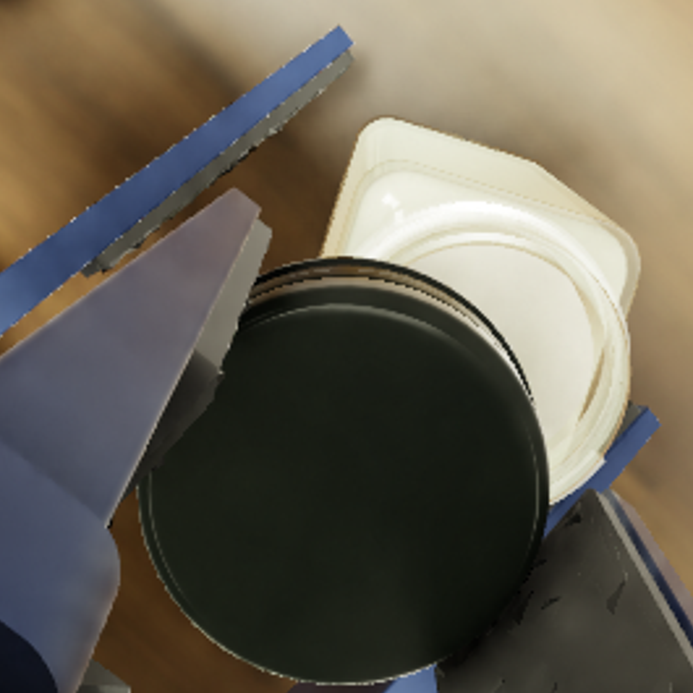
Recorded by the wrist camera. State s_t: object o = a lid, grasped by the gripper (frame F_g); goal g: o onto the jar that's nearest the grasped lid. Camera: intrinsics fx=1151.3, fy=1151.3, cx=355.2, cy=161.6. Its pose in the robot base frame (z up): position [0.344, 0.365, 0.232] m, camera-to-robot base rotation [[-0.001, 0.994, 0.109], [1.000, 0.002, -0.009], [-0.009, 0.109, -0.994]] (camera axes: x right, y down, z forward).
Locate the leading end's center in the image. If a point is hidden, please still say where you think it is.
(343, 446)
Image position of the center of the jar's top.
(480, 377)
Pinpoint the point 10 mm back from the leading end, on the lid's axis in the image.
(344, 483)
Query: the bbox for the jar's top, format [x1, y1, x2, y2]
[329, 228, 630, 521]
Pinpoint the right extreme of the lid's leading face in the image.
(536, 420)
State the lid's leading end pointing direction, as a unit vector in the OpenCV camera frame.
[-0.01, -0.11, 0.99]
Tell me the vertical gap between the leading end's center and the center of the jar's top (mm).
13.7
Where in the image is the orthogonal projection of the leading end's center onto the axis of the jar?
(492, 415)
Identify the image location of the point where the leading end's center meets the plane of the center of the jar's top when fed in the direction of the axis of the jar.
(345, 405)
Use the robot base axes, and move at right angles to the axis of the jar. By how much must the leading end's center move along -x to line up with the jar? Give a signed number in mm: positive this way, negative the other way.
3.5
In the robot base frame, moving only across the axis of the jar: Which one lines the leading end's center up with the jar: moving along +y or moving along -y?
+y
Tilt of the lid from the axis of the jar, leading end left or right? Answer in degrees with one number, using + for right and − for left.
-1
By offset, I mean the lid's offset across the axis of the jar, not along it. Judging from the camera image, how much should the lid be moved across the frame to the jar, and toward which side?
16.1 mm toward the right
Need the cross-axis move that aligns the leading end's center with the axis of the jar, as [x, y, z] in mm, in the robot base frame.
[-3.5, 15.8, 0.0]
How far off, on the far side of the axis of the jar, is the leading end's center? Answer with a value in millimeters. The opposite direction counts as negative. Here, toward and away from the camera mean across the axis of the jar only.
1.4
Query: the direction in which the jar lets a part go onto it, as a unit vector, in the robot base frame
[0.00, 0.00, -1.00]
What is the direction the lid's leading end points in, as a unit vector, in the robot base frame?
[0.00, -0.02, -1.00]
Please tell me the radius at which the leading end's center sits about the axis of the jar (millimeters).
16.2
